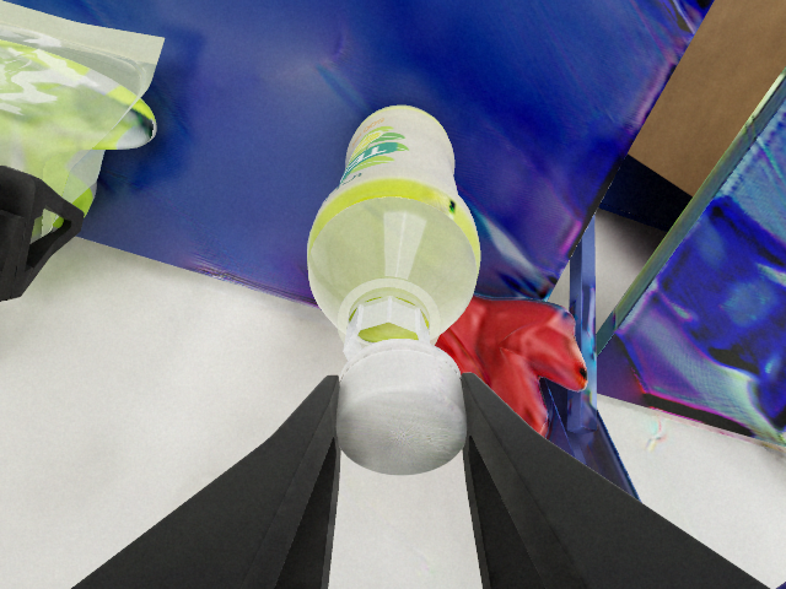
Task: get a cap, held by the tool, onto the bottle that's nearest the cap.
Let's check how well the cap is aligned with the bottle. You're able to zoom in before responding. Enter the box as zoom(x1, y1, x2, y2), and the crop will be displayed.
zoom(300, 240, 510, 450)
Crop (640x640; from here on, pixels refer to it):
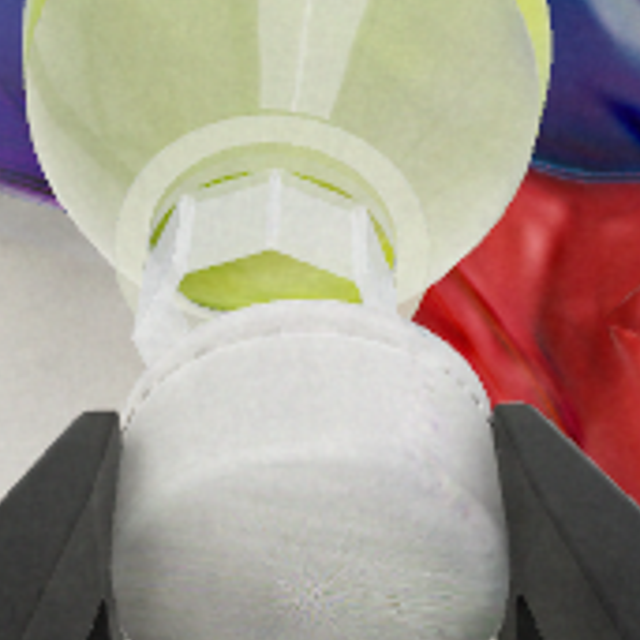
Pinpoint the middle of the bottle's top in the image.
[267, 346]
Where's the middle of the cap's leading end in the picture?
[308, 444]
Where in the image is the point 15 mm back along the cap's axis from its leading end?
[309, 588]
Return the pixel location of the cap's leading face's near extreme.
[313, 299]
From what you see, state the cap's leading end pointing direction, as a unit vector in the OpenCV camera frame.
[0.01, -0.56, 0.83]
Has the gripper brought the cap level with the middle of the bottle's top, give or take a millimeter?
No
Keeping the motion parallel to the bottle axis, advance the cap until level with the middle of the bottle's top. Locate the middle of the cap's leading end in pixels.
[308, 330]
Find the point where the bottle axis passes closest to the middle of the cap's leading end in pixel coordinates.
[262, 461]
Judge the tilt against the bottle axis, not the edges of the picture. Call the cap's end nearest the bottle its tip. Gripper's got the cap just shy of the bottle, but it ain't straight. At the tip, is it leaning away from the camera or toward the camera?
Toward
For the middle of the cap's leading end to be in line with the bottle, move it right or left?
Left
